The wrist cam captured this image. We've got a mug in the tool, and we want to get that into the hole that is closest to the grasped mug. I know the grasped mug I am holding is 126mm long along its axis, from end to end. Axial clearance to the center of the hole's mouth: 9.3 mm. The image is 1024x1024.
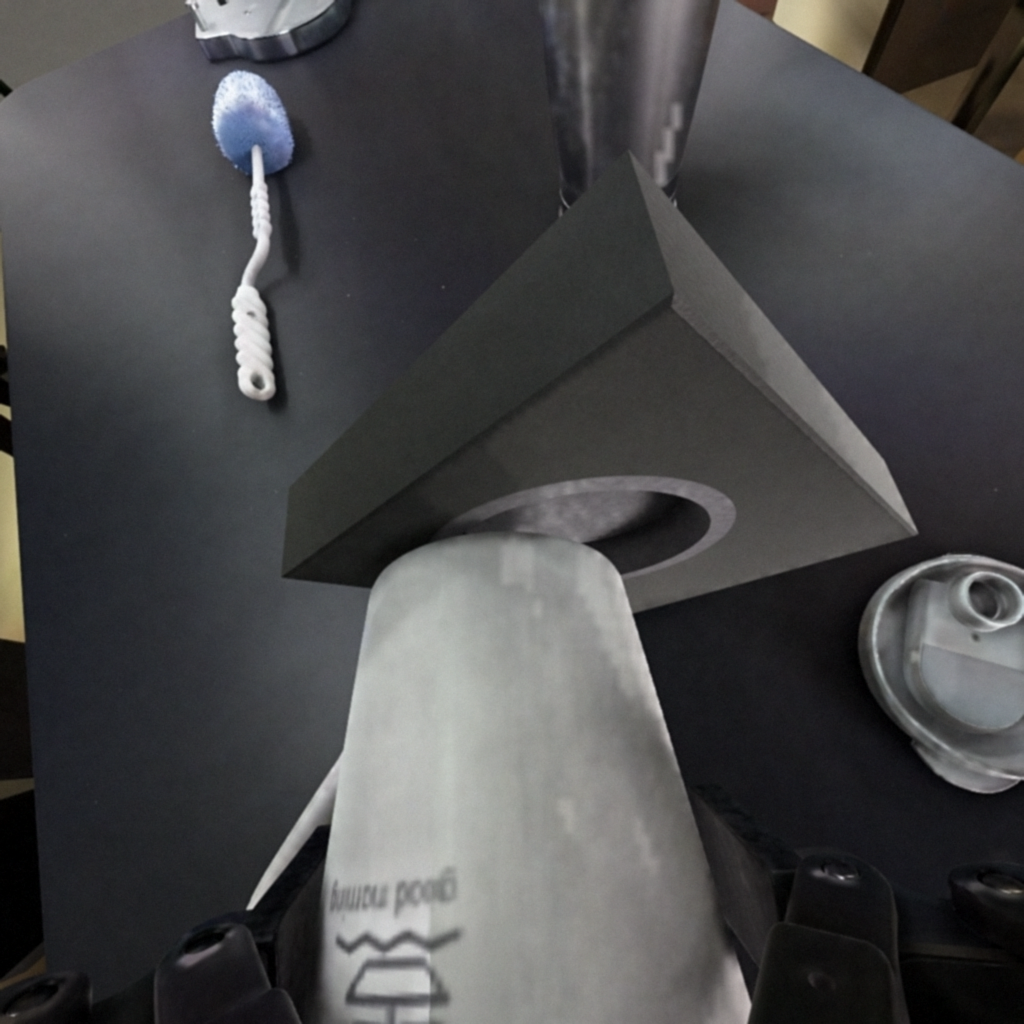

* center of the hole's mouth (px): (578, 548)
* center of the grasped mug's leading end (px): (498, 594)
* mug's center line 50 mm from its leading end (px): (513, 790)
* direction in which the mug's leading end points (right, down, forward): [-0.08, -0.81, 0.57]
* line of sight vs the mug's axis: 64 degrees
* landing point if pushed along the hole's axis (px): (495, 564)
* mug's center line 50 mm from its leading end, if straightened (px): (517, 790)
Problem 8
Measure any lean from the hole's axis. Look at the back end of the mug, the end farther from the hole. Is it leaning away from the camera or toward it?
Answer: Toward it
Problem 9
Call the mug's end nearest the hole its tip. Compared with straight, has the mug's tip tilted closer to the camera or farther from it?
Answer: Farther from the camera.
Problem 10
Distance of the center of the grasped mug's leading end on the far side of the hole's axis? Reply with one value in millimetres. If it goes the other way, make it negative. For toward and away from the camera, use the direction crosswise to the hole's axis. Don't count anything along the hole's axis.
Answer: +4.6
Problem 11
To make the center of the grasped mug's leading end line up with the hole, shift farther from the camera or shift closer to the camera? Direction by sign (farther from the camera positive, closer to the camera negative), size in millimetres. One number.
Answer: -4.6
